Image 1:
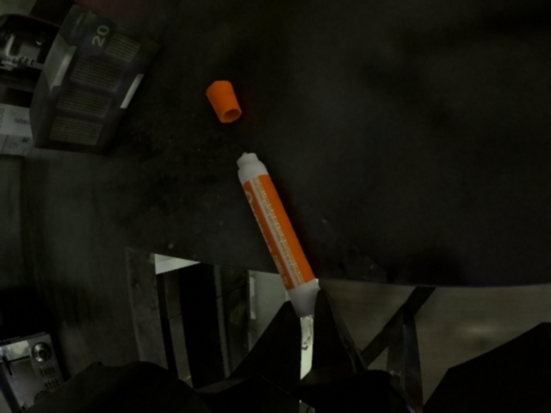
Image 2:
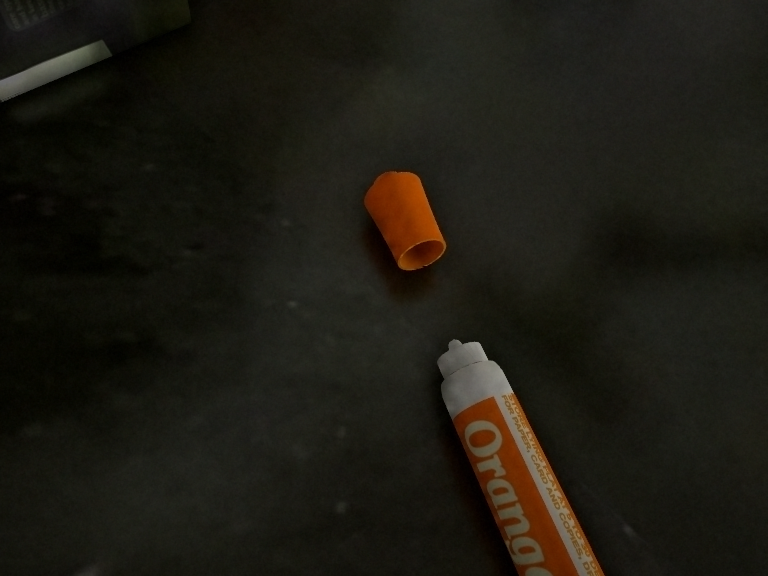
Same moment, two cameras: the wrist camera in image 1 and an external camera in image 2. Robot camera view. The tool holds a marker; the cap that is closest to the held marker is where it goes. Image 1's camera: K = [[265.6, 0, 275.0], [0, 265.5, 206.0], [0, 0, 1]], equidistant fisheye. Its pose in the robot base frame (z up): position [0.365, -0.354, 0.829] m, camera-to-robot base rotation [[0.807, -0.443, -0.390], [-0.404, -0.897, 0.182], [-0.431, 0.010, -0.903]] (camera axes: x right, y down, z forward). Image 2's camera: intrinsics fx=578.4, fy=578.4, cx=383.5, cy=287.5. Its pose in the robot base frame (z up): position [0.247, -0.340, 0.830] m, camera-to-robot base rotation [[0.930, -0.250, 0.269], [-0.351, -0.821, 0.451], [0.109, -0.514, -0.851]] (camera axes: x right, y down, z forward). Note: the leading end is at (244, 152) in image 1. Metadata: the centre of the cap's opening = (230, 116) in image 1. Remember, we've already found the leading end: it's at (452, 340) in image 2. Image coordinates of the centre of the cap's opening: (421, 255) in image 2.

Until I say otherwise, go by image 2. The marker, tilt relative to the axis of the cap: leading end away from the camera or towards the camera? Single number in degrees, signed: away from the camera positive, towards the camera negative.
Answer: 0.6
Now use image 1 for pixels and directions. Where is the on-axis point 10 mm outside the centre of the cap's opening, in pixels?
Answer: (235, 128)
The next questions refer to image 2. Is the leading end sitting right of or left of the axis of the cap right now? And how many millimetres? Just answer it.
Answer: Left, 2.5 mm
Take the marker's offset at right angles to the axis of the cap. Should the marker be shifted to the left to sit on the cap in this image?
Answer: No
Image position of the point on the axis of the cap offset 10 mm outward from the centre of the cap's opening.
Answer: (435, 283)
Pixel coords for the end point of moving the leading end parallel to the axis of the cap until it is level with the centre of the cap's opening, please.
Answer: (414, 258)
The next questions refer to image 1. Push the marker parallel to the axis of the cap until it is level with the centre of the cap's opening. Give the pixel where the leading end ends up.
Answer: (228, 118)
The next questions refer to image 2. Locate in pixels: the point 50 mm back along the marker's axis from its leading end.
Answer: (541, 531)
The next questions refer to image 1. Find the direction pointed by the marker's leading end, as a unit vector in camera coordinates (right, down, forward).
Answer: [-0.40, -0.90, 0.19]
